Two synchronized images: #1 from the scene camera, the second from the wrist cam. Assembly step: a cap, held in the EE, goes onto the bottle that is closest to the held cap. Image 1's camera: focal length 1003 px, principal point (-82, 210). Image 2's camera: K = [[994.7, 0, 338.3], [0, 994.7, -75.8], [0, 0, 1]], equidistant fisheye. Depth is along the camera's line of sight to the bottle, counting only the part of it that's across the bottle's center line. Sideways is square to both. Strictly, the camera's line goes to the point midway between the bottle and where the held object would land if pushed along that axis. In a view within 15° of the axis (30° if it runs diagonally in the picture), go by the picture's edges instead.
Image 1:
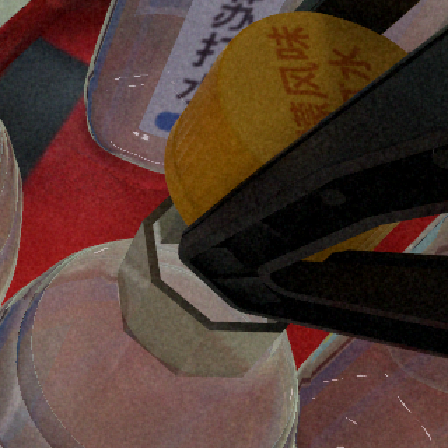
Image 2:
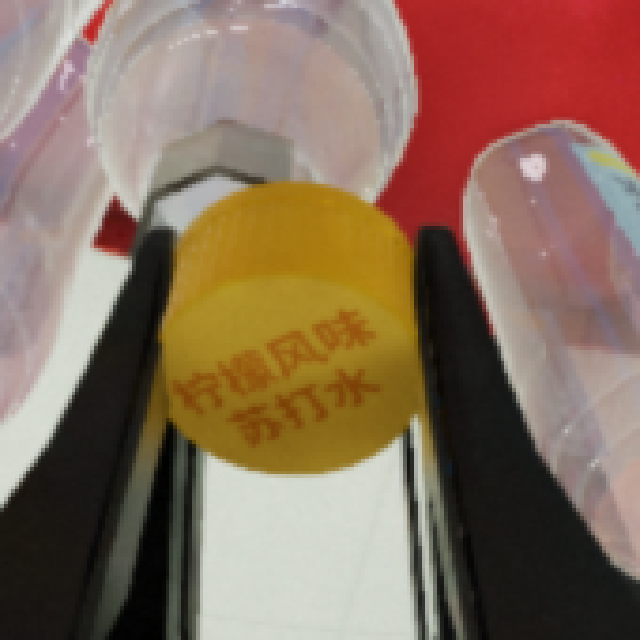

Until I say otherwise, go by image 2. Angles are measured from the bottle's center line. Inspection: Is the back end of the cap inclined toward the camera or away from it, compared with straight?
The back end is inclined 3° away from the camera.
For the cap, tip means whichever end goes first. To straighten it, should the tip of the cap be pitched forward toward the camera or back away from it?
The tip should be pitched back away from the camera.
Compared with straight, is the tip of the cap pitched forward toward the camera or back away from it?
The tip is pitched forward toward the camera.
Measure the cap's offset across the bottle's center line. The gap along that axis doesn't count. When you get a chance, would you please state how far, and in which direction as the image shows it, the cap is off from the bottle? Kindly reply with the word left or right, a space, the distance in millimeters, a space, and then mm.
right 9.1 mm
